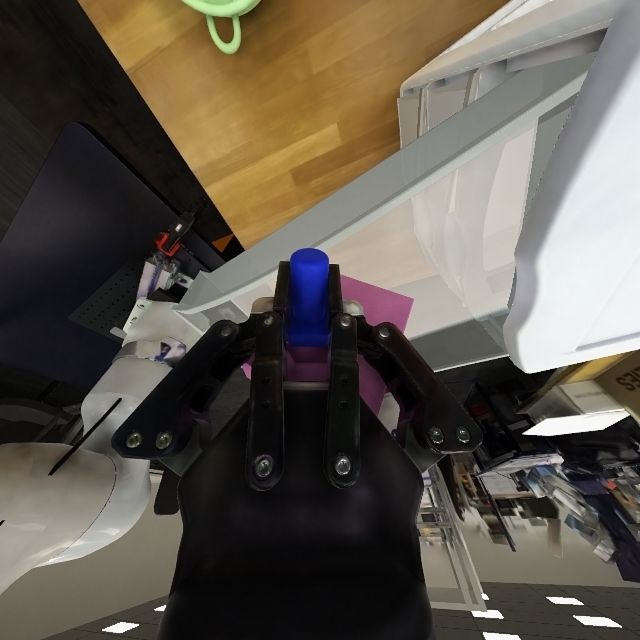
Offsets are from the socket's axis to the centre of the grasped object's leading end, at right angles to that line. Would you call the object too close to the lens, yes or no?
No

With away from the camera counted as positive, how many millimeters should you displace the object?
-10.7 mm

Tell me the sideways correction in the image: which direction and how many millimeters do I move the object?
Right, 4.3 mm

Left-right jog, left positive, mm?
-4.3 mm
